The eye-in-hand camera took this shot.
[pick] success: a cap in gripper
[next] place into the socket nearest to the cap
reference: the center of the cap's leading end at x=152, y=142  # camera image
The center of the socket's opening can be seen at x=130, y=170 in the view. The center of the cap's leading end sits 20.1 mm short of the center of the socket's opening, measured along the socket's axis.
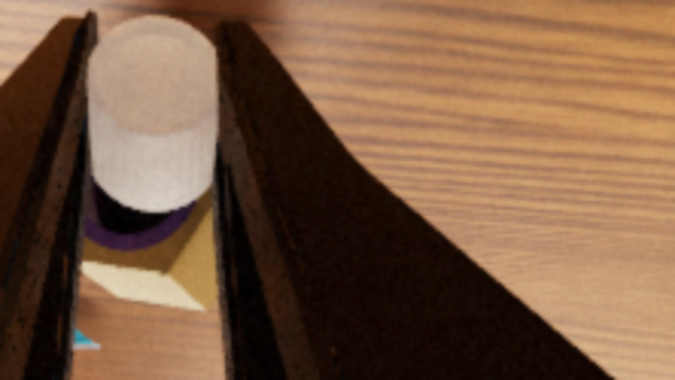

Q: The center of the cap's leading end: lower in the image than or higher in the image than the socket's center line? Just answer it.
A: lower

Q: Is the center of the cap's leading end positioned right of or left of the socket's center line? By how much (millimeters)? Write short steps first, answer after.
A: Leading end at x=152, y=142, socket at x=130, y=170
Gap along the axis ≈ 20.1 mm
Pushed straight in, it lands at x=186, y=189
Its miss has a component of 55.6 px right
Scale that way ≈ 6.35 px/mm
Offset = 55.6 / 6.35 = 8.8 mm
So: right, 8.8 mm

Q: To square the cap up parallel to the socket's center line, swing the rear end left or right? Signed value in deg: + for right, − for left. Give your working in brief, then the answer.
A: Leading end at x=152, y=142
10 mm back along its center line: x=154, y=104
If it were straight, that would be at x=131, y=113
The difference has a component of 22.0 px right
At about 8.1 px/mm, that's 22.0 / 8.1 = 2.7 mm
Its rear end leans asin(2.7 / 10) = 16° that way, so its leading end points left
So: -16

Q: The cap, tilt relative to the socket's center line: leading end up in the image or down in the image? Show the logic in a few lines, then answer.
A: Leading end at x=152, y=142
10 mm back along its center line: x=154, y=104
If it were straight, that would be at x=131, y=113
The difference has a component of 7.6 px up in the image
At about 8.08 px/mm, that's 7.6 / 8.08 = 0.9 mm
Its rear end leans asin(0.9 / 10) = 5° that way, so its leading end points down in the image
So: down
